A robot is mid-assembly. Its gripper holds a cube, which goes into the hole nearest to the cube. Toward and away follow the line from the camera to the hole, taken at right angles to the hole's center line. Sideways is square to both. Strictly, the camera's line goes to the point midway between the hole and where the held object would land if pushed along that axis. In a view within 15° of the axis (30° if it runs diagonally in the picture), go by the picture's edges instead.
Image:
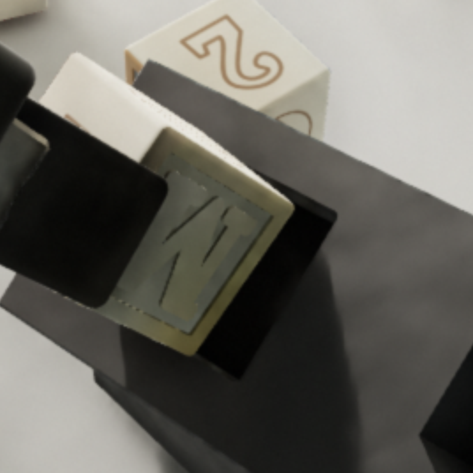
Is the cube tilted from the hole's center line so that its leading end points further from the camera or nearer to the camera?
Nearer
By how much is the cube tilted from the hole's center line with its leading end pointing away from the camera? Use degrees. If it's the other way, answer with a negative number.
-5
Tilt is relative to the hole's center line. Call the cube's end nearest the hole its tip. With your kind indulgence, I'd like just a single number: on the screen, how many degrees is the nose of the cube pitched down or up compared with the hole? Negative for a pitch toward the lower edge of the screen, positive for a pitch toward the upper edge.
+2°
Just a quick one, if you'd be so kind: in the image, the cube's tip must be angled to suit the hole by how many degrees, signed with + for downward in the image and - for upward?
+2°
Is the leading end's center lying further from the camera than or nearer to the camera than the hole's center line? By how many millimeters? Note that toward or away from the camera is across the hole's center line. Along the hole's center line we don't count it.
Further, 4.1 mm
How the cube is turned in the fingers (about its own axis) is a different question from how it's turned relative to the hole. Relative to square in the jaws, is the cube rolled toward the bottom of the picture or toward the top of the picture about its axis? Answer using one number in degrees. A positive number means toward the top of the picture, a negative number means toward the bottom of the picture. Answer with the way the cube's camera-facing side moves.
-7
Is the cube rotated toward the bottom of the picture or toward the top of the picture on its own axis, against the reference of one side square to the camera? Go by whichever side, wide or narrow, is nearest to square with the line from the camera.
Down
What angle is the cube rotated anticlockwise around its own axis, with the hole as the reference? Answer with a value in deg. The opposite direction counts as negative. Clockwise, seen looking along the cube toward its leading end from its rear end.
-8
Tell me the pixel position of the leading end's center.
(198, 242)
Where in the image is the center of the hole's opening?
(223, 261)
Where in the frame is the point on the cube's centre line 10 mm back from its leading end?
(155, 218)
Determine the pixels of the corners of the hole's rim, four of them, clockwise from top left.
(210, 146), (340, 213), (237, 384), (113, 306)
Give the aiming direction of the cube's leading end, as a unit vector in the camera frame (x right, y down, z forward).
[0.53, 0.31, 0.79]
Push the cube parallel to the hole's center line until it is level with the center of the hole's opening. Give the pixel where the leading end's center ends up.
(209, 249)
